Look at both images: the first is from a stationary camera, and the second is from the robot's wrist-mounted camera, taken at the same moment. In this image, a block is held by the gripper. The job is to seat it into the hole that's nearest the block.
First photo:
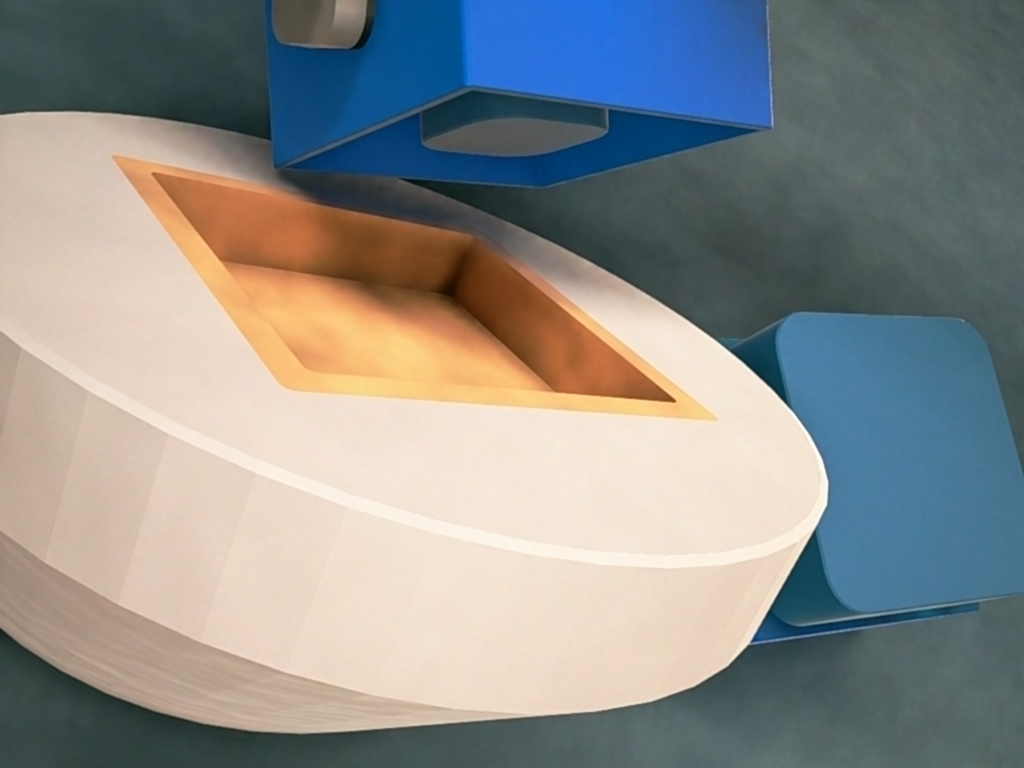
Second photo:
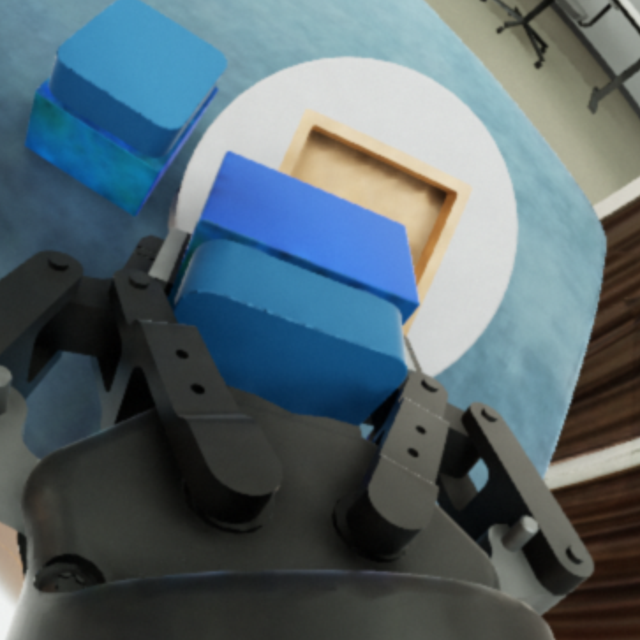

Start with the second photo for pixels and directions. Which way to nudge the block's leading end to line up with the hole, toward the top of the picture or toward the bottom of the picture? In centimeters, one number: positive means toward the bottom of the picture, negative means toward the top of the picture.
-0.71
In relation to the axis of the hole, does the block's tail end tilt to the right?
no
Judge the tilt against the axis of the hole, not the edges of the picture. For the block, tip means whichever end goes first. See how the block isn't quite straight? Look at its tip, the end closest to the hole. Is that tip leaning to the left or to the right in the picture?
Right
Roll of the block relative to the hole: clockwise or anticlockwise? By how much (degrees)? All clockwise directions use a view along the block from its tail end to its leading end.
1 degree clockwise
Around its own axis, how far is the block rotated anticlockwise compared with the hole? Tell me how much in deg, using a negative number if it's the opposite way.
-1
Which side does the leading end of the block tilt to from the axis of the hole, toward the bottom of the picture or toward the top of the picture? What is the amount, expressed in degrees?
31 degrees up
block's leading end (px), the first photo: (514, 149)
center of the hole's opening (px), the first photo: (411, 285)
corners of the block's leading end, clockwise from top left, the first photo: (270, 168), (468, 85), (776, 129), (543, 188)
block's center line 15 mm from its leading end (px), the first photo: (510, 62)
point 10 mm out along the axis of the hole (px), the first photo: (433, 226)
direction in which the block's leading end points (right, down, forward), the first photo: [0.05, 1.00, 0.02]
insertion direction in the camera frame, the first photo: [-0.36, 0.86, 0.35]
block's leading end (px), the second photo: (280, 259)
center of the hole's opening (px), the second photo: (354, 233)
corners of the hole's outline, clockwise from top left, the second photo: (313, 124), (458, 192), (392, 338), (245, 275)
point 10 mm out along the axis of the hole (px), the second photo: (359, 235)
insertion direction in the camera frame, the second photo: [-0.04, -0.06, 1.00]
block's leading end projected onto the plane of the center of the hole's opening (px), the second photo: (280, 252)
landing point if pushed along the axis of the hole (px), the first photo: (472, 258)
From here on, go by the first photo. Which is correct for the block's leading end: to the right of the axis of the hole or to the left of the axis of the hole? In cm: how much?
0.79 cm right
